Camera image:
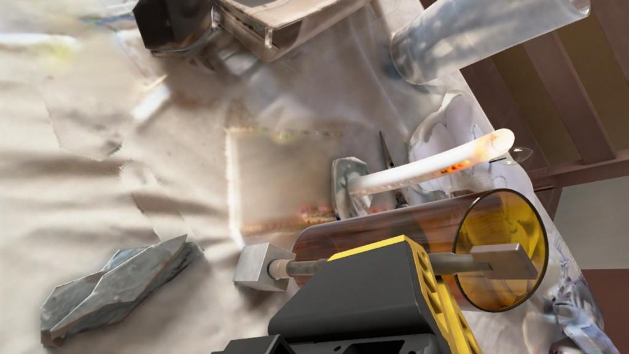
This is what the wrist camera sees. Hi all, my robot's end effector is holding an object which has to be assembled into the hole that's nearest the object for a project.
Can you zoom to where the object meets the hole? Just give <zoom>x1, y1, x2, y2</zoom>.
<zoom>220, 220, 320, 320</zoom>
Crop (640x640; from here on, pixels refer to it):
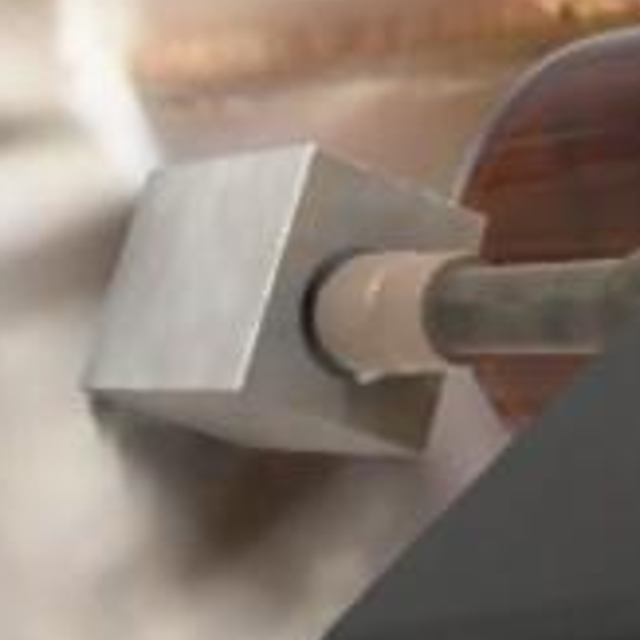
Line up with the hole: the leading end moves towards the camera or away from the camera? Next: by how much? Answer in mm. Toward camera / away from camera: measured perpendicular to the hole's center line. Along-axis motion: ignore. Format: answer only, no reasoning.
1.9 mm away
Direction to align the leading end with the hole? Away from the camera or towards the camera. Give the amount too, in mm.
1.9 mm away
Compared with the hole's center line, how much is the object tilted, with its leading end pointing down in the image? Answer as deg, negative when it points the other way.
0
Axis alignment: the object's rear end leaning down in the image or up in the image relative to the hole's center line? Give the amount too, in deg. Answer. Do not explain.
0°
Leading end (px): (347, 314)
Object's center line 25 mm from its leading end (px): (463, 310)
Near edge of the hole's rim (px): (299, 316)
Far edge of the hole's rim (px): (415, 311)
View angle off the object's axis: 29°
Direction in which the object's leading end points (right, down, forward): [-0.58, 0.22, 0.78]
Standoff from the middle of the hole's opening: 0.9 mm
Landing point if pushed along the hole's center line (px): (343, 314)
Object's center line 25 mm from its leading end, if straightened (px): (463, 309)
